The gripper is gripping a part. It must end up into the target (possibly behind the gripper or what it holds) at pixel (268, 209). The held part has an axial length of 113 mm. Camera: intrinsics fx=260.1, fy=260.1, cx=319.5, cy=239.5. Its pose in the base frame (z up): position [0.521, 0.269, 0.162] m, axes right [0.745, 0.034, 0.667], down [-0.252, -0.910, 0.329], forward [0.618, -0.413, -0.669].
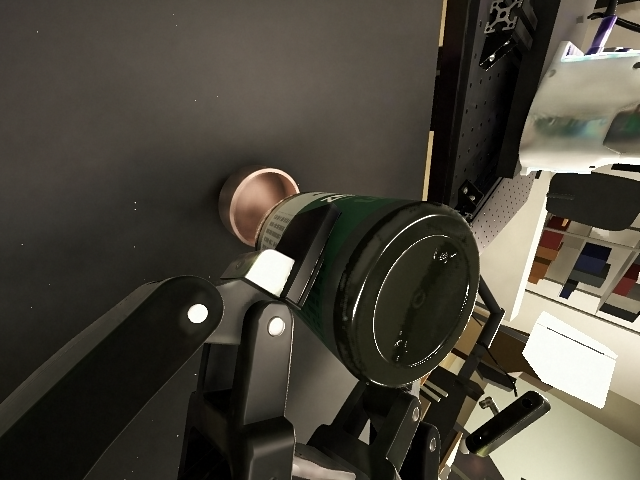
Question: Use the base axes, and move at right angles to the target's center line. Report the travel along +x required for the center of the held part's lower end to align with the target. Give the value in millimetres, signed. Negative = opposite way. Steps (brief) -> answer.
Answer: Move down in the image ≈ -10.1 mm, along [-0.57, -0.82, 0.00]
Move farther from the camera ≈ -18.7 mm, along [0.82, -0.57, 0.00]
x: -10.1 × -0.57 + -18.7 × 0.82 = -9.6 mm
Answer: -9.6
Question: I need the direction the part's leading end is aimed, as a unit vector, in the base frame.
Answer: [0.21, -0.19, -0.96]
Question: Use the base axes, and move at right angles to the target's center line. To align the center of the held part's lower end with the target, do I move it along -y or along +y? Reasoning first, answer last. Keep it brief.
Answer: Move down in the image ≈ -10.1 mm, along [-0.57, -0.82, 0.00]
Move farther from the camera ≈ -18.7 mm, along [0.82, -0.57, 0.00]
y: -10.1 × -0.82 + -18.7 × -0.57 = 18.9 mm
Answer: +y
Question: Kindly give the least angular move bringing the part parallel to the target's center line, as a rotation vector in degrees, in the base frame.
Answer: [11, 12, 0]
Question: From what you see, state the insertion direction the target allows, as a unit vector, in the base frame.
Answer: [0.00, 0.00, -1.00]
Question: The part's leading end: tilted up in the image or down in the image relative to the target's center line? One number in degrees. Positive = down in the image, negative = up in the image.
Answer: 2
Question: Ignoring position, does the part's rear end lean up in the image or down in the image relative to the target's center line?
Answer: Up
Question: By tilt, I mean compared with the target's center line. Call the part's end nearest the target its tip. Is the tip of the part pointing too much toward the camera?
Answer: No
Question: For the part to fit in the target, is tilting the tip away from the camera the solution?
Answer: No
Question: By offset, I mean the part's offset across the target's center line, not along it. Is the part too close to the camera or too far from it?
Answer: Too far
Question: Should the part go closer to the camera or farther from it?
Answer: Closer
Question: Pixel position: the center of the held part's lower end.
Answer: (289, 237)
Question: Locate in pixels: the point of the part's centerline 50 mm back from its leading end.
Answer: (326, 254)
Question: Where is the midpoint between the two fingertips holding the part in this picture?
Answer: (370, 254)
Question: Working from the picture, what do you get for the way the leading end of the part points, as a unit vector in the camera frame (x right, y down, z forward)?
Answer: [-0.49, -0.19, 0.85]
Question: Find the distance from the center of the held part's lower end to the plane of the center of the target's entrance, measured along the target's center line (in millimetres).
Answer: 8.9 mm
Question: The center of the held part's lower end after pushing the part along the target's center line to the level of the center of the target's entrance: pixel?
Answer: (281, 233)
